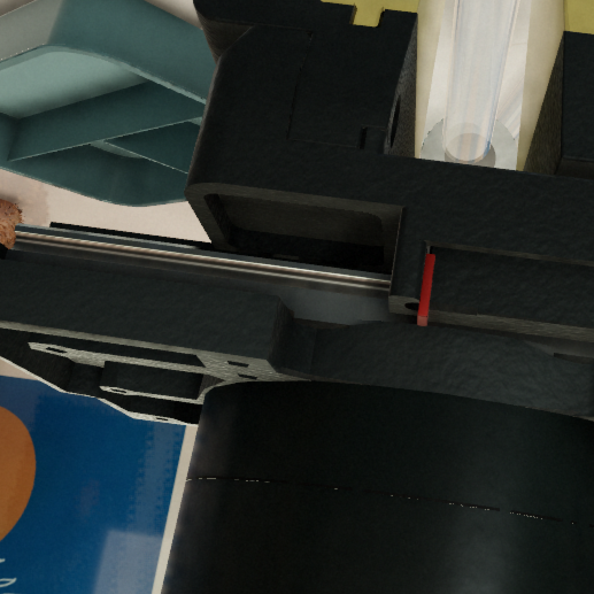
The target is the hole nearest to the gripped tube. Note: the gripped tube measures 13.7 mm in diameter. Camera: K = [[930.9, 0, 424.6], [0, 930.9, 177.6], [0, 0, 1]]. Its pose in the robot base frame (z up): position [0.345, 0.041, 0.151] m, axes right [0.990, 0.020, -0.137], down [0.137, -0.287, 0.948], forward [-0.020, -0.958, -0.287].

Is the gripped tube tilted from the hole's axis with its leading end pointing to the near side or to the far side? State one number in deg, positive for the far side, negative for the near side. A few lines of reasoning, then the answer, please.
If it were straight, the gripped tube would be seen about 19° from end-on
It's seen about 24° from end-on
Its tail end leans 24 - 19 = 5° to the far side, so its leading end points to the near side
=> -5
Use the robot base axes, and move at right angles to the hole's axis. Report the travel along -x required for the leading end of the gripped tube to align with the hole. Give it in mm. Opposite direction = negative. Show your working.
Move right ≈ 2.0 mm, along [1.00, 0.00, 0.07]
Move to the far side ≈ 4.3 mm, along [0.07, 0.00, -1.00]
x: 2.0 × 1.0 + 4.3 × 0.07 = 2.3 mm
=> -2.3
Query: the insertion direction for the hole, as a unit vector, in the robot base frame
[0.00, -1.00, 0.00]
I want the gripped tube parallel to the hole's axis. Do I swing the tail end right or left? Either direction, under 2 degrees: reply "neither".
neither
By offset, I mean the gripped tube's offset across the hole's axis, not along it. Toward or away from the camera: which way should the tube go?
Away from the camera
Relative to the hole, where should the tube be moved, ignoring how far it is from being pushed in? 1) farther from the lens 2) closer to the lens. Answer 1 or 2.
1
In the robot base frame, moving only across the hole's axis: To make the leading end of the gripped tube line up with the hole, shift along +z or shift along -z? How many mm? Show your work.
Move right ≈ 2.0 mm, along [1.00, 0.00, 0.07]
Move to the far side ≈ 4.3 mm, along [0.07, 0.00, -1.00]
z: 2.0 × 0.07 + 4.3 × -1.0 = -4.2 mm
=> 4.2 mm -z
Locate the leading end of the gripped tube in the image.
(466, 141)
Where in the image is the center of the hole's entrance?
(470, 157)
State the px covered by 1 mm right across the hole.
3.3
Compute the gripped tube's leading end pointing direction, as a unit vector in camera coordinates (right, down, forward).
[-0.02, 0.37, 0.93]
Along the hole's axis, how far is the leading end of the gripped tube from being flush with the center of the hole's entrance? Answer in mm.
25.8 mm
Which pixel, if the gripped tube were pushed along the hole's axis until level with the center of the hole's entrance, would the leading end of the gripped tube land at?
(461, 168)
